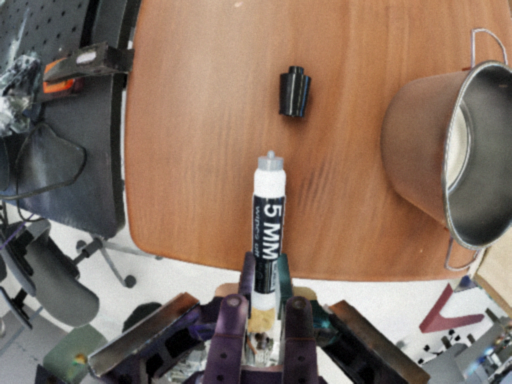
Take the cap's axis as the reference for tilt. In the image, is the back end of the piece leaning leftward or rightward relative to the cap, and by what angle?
Rightward, 4°

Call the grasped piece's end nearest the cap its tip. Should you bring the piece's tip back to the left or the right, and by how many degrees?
The right, 4°

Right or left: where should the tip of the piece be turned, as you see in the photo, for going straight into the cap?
right

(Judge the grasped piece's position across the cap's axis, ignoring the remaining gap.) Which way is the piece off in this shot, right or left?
It's off to the left.

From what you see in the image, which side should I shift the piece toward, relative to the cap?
The right
